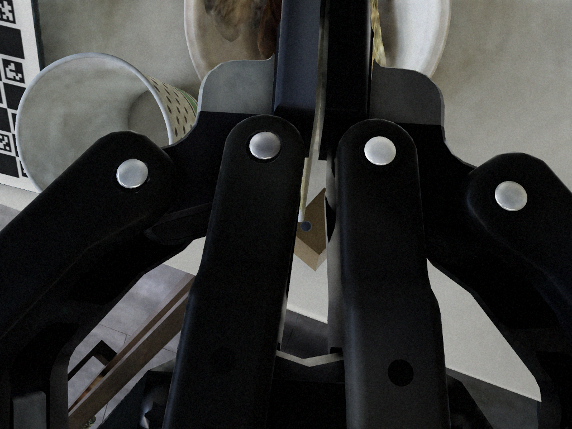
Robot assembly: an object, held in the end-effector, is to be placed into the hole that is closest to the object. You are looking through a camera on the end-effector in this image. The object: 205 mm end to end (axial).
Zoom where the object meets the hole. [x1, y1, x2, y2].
[240, 170, 340, 270]
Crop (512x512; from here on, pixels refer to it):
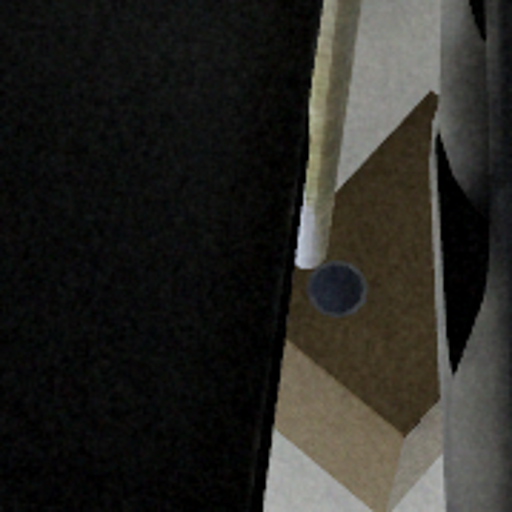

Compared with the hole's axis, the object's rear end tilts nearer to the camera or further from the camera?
Nearer

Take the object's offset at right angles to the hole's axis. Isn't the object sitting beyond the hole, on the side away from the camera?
No

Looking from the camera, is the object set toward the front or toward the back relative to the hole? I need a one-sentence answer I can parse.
It is set toward the front.

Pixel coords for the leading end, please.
(307, 250)

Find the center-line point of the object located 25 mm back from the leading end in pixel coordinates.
(314, 188)

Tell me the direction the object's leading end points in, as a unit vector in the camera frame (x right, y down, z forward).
[0.00, 0.27, 0.96]

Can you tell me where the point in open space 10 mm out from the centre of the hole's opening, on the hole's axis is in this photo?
(340, 259)

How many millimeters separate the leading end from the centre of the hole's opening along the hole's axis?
20.7 mm

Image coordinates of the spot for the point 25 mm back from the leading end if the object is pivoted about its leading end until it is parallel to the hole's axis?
(316, 163)

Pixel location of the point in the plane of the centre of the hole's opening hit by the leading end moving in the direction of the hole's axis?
(302, 312)
